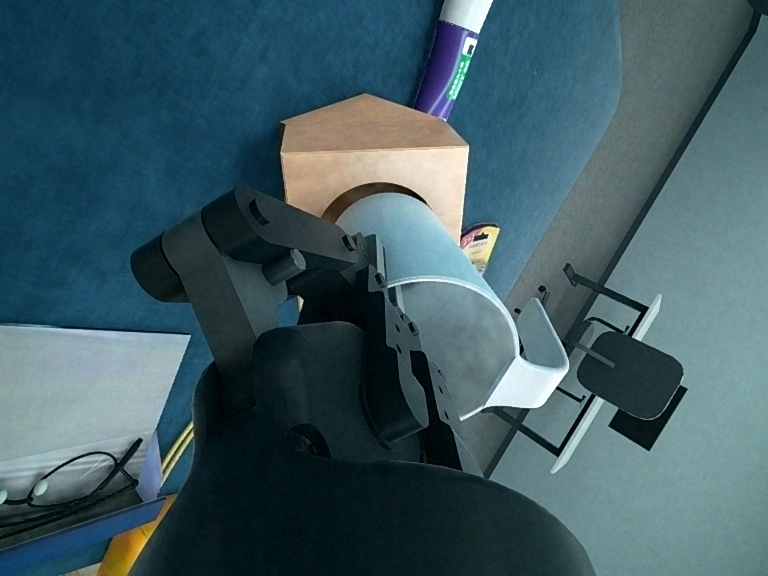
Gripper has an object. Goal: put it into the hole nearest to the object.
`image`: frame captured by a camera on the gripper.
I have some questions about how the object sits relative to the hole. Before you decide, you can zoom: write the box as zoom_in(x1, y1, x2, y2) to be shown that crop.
zoom_in(250, 110, 540, 400)
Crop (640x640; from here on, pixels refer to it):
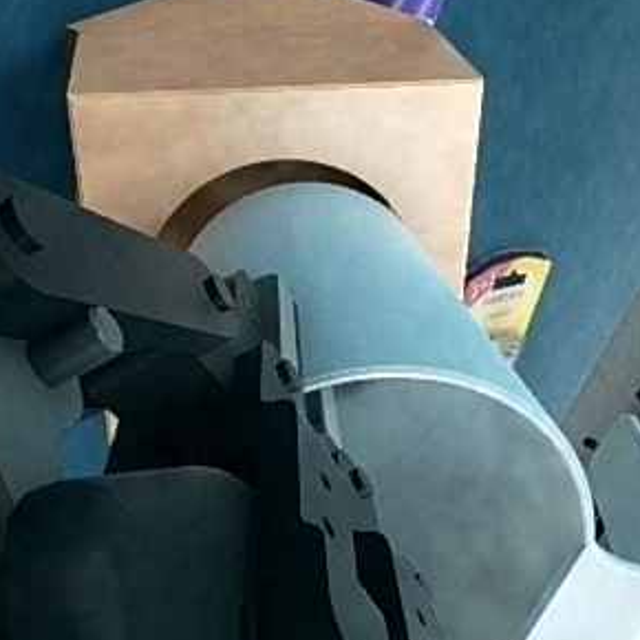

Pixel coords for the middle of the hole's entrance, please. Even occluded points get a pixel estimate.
[282, 291]

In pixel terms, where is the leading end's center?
[300, 299]

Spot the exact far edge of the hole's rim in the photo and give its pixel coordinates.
[312, 401]

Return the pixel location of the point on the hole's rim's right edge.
[415, 255]

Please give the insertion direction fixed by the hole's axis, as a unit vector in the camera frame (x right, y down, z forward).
[-0.13, -0.54, 0.83]

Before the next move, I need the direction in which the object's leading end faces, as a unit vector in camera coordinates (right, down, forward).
[-0.12, -0.53, 0.84]

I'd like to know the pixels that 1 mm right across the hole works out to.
3.9

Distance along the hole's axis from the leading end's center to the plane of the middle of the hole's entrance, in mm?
0.5 mm

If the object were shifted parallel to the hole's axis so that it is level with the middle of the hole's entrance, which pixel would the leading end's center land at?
[300, 298]

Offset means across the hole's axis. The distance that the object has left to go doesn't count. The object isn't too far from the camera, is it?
Yes, it is.

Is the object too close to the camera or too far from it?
Too far

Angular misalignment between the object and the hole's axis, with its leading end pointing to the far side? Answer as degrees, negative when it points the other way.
0
